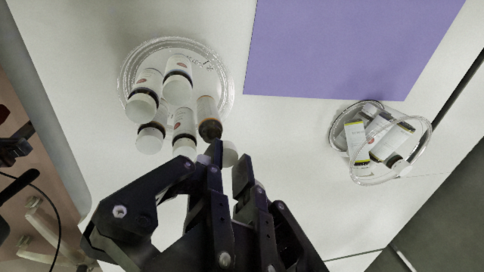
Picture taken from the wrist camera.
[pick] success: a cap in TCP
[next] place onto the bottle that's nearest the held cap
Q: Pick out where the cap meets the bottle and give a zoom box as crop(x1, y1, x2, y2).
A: crop(180, 70, 280, 170)
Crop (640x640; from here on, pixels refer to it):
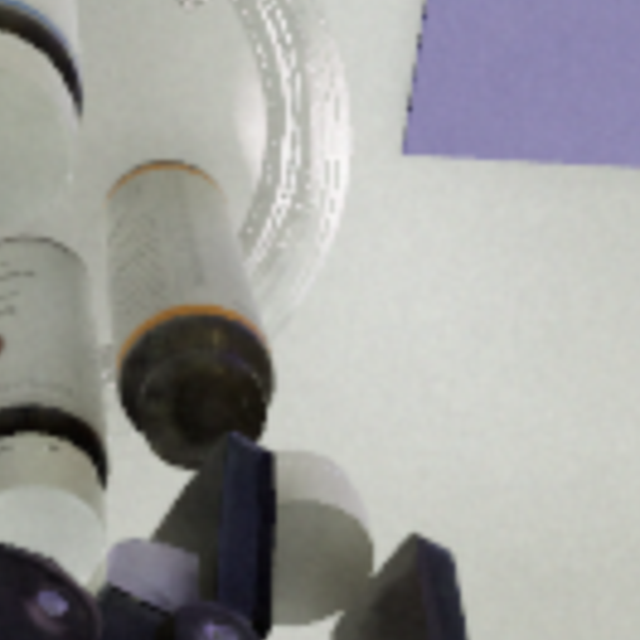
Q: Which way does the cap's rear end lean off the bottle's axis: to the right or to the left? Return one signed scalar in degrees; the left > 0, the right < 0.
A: +2
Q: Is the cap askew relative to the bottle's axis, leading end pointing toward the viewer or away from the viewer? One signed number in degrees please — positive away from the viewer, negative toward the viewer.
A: +5
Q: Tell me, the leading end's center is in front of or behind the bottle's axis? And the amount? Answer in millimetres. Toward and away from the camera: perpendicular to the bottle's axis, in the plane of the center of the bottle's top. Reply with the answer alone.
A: 8.3 mm behind
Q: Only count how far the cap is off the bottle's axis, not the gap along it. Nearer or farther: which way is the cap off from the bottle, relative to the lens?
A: Farther
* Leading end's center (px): [286, 510]
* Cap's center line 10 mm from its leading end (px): [294, 551]
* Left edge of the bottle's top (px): [142, 435]
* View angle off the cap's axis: 34°
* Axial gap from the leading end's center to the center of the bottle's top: 14.2 mm
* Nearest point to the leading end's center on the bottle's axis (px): [215, 478]
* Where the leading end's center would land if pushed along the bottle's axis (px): [271, 453]
